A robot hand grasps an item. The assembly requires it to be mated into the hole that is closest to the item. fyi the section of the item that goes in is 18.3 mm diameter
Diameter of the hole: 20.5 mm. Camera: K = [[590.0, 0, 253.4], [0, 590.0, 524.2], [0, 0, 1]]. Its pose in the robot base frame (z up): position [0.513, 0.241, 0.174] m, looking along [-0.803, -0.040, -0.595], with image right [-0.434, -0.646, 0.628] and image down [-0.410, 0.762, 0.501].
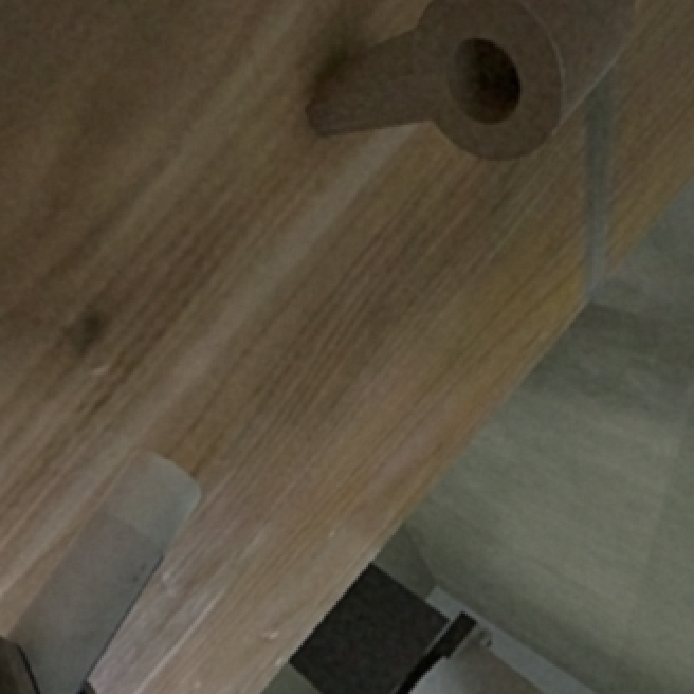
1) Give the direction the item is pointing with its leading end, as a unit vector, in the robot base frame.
[-0.13, -0.94, -0.30]

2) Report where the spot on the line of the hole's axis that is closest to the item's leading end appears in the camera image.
[155, 463]

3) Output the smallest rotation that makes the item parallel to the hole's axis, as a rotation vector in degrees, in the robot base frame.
[-18, 0, 8]

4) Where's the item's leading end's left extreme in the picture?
[134, 451]

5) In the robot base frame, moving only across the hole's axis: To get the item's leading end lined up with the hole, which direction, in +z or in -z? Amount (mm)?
4 mm -z

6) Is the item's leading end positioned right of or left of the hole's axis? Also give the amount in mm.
4 mm right

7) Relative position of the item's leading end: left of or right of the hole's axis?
Right

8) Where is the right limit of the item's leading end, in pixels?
[200, 496]

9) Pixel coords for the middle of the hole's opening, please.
[482, 83]

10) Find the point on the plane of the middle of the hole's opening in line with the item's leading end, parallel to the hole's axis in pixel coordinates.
[498, 90]

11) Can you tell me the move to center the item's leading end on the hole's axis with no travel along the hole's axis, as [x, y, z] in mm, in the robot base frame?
[1.3, 0.0, -4.4]

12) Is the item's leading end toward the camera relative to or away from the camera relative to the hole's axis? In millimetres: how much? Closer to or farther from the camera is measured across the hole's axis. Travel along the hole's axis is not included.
2 mm toward

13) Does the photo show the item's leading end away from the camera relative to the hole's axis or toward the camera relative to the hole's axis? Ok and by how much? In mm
2 mm toward

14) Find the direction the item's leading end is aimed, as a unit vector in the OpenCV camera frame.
[0.48, -0.82, 0.32]

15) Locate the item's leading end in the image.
[168, 474]

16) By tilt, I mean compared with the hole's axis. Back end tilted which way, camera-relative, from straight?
Toward the camera.

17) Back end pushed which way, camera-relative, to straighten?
Away from the camera.

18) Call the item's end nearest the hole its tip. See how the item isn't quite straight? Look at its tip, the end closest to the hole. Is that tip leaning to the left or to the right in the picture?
Left

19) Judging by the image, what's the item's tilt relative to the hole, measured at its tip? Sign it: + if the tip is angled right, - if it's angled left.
-6°
